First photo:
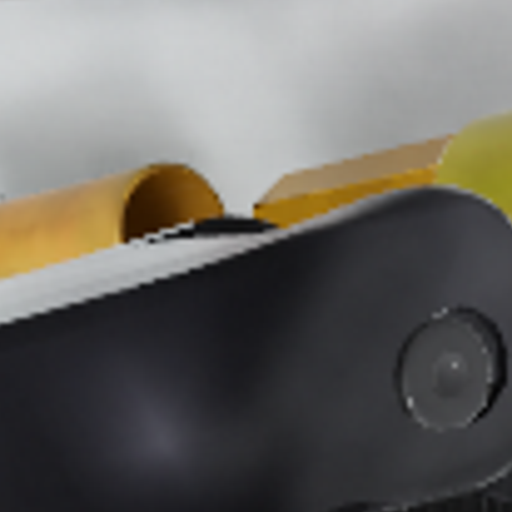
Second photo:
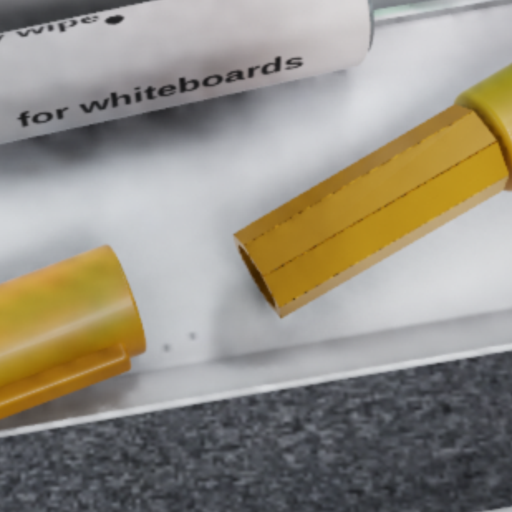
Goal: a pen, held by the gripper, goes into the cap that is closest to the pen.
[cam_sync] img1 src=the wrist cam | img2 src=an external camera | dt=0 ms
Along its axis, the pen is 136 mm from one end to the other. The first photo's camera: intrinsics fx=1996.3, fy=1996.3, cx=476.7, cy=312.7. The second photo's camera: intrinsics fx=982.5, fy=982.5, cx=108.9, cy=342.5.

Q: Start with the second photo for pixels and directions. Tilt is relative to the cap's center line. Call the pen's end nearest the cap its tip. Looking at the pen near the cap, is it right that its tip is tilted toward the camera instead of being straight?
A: No
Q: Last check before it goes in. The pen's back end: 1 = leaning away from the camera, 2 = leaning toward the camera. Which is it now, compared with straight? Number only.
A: 2
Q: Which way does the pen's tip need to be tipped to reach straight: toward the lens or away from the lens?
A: Toward the lens, by 7.7°.
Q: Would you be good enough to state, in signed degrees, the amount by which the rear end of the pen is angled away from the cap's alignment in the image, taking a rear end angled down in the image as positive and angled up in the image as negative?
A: -10.7°
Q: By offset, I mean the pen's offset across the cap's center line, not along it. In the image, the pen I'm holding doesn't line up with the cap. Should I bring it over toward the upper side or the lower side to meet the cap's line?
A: upper
